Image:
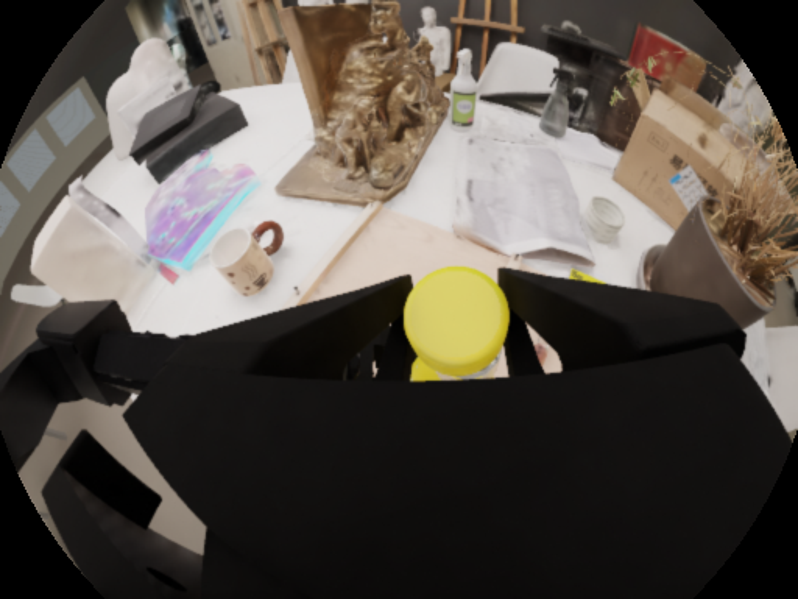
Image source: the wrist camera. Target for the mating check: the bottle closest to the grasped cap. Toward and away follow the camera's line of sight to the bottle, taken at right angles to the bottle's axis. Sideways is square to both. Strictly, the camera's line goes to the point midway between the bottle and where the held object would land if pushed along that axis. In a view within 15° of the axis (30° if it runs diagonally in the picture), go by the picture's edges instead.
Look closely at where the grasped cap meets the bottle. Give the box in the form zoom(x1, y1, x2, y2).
zoom(360, 260, 530, 430)
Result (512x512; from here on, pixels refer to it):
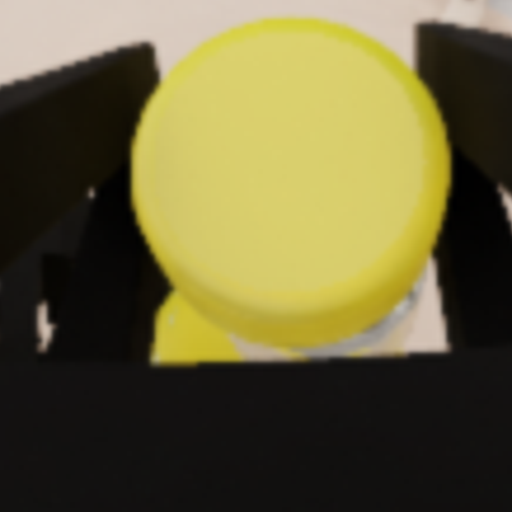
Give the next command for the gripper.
Swing the grasped cap's tail end 5 deg right and 10 deg away from the camera, pivoting on its bottom. Move the grasped cap 6.8 mm right and 7.9 mm away from the camera. Then push it straight on.
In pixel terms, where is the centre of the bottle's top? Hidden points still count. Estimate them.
[338, 249]
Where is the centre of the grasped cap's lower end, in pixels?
[295, 207]
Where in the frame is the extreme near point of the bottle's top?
[306, 331]
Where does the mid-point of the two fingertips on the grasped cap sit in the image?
[288, 84]
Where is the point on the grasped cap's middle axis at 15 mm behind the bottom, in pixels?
[289, 165]
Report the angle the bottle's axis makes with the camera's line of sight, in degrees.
22 deg
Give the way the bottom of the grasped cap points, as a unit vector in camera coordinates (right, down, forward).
[0.23, 0.35, 0.91]
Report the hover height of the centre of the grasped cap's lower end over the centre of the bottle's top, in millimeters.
27.3 mm
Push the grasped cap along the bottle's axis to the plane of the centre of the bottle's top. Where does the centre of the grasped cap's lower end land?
[272, 281]
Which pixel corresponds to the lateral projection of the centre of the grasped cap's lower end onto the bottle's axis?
[375, 168]
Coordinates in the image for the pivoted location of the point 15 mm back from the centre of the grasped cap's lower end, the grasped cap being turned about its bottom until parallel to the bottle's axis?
[312, 146]
